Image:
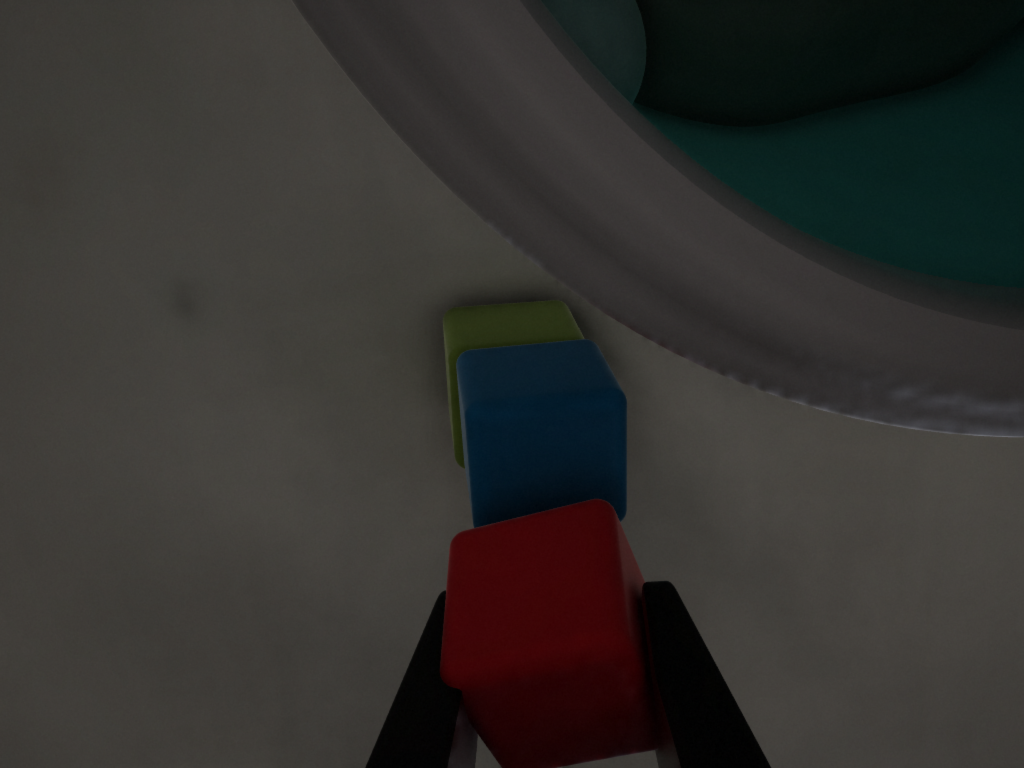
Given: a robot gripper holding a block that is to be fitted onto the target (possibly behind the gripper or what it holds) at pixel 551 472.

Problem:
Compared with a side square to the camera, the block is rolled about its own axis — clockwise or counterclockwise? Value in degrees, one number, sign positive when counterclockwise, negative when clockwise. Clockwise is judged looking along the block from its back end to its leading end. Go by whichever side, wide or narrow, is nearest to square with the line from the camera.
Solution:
17
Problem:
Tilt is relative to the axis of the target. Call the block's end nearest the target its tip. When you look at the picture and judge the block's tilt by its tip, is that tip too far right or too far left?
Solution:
The tip is too far right.
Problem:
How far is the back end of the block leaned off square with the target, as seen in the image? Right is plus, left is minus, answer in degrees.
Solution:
-10°
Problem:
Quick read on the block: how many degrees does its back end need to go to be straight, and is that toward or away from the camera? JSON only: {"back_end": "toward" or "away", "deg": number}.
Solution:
{"back_end": "toward", "deg": 12}
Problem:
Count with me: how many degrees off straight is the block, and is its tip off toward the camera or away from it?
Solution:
12 degrees, toward the camera.
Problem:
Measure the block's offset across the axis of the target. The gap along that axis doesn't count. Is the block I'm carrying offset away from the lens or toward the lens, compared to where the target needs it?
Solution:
It's offset away from the lens.
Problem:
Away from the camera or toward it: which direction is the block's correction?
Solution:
Toward the camera.
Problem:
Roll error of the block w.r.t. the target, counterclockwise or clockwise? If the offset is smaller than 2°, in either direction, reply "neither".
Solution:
counterclockwise
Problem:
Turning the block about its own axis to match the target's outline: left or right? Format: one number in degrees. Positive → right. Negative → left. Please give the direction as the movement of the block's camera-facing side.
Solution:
18
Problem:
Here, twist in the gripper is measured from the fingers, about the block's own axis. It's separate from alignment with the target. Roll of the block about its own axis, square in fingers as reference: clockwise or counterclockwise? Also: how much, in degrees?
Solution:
counterclockwise, 15°
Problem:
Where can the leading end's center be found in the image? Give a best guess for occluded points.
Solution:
(554,564)
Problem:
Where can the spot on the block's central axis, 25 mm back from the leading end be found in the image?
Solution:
(559,712)
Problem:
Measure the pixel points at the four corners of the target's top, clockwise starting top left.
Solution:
(468,412), (627,397), (626,528), (478,543)
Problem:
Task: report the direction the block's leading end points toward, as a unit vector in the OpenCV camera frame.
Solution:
[0.01, -0.62, 0.78]
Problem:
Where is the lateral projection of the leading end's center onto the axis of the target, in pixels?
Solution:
(565,519)
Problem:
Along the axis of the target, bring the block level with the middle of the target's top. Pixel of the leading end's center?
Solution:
(540,514)
